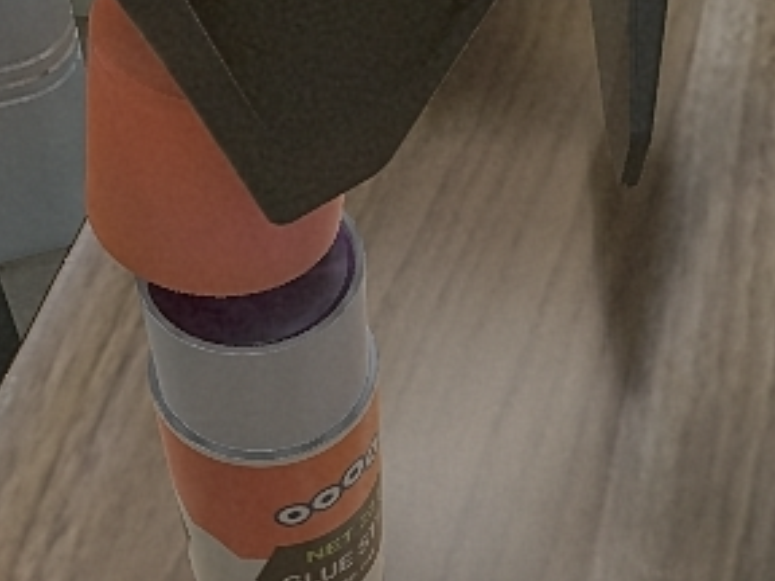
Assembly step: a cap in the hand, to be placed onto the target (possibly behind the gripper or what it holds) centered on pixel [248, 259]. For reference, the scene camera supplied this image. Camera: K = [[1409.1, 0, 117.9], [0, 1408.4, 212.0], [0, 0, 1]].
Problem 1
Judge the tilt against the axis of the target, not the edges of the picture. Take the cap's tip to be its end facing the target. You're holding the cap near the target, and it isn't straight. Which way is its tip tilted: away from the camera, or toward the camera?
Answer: toward

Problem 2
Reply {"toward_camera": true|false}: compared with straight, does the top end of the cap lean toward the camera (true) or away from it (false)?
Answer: {"toward_camera": false}

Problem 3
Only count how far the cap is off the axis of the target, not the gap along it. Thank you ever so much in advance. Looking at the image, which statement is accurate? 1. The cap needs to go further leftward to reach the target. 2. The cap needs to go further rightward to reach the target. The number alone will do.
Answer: 2

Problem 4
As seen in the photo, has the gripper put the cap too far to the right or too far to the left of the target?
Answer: It has put it too far to the left.

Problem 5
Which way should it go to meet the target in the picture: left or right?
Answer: Right

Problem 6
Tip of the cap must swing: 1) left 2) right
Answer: 2

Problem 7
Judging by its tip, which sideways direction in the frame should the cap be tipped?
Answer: Right

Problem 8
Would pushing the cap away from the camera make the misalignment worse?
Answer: Yes

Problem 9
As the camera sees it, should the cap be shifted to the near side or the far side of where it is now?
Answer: the near side

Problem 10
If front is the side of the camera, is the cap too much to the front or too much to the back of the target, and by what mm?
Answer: Too much to the back, 4.4 mm.
